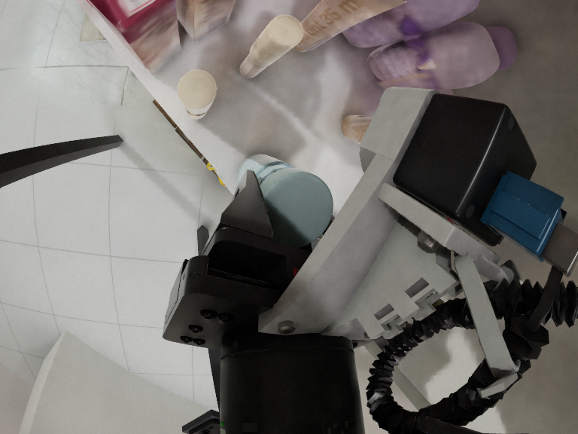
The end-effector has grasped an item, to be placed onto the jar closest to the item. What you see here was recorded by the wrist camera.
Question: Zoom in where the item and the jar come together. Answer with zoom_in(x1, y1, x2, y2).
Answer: zoom_in(210, 140, 330, 260)
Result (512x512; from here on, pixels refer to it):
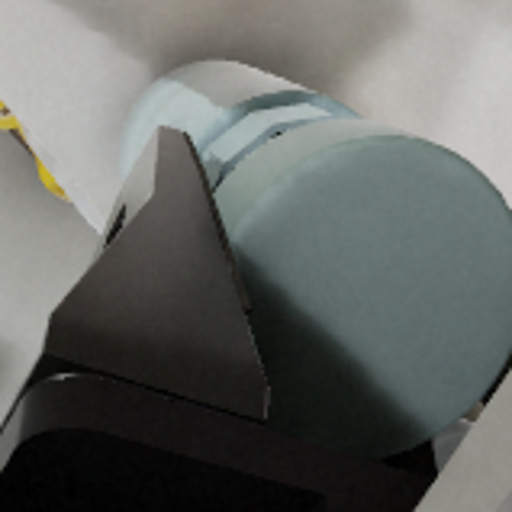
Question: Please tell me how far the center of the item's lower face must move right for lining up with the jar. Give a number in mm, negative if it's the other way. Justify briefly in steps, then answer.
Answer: Leading end at (336,271), jar at (314,230)
Gap along the axis ≈ 23.2 mm
Pushed straight on, it lands at (285,230)
Its miss has a component of 28.2 px left
Scale that way ≈ 6.23 px/mm
Offset = 28.2 / 6.23 = 4.5 mm
Answer: 4.5
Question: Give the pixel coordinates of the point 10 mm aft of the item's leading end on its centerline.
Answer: (363,293)
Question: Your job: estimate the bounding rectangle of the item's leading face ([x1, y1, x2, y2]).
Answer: [183, 117, 477, 415]
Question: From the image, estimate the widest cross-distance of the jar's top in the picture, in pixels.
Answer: 230
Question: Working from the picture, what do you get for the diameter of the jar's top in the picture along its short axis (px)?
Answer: 210
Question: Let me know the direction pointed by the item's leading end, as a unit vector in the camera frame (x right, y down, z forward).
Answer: [-0.33, -0.32, 0.89]
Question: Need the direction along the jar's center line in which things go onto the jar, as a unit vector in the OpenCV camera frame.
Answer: [-0.34, -0.32, 0.89]
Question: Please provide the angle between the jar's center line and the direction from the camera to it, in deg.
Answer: 23
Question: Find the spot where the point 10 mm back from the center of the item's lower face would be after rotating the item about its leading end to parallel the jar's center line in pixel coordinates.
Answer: (363,293)
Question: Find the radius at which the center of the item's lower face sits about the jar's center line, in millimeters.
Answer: 4.6
